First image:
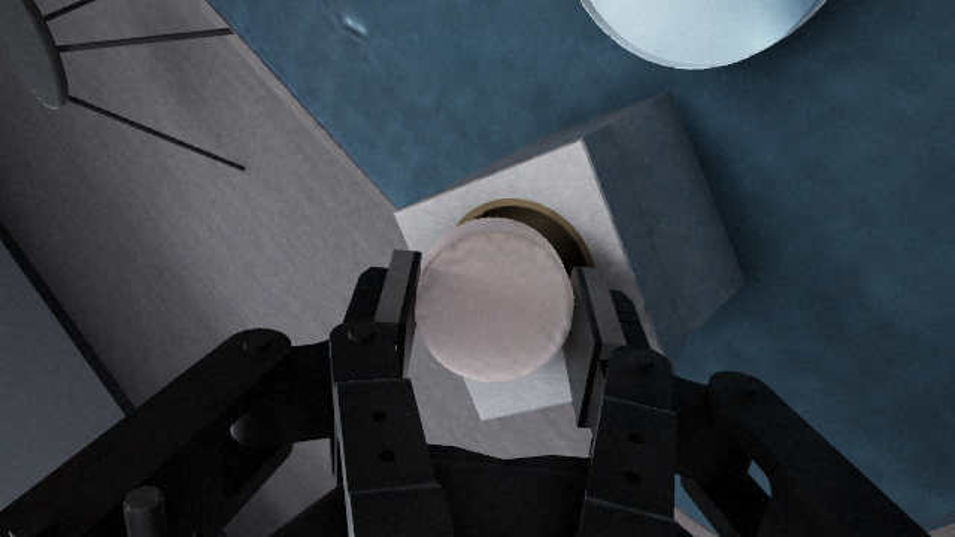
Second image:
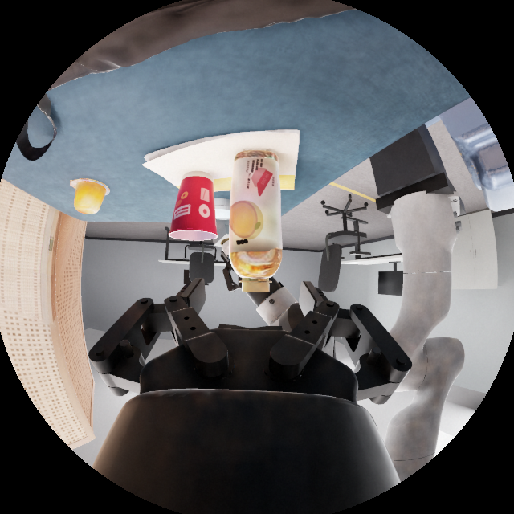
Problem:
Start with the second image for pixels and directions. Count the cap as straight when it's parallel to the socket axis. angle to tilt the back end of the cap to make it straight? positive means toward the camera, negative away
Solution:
-12°

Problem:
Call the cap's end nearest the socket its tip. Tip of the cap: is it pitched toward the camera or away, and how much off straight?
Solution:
Away, 12°

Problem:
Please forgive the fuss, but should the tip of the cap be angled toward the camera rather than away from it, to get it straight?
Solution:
Yes

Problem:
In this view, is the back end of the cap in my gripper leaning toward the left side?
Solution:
No

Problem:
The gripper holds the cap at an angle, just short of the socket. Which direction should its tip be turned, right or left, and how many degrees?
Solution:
Right, 20 degrees

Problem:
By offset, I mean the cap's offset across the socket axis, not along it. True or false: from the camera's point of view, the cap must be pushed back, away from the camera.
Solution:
False

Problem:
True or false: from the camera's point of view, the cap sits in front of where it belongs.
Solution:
False

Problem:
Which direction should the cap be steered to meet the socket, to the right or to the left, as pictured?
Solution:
It should be steered to the right.
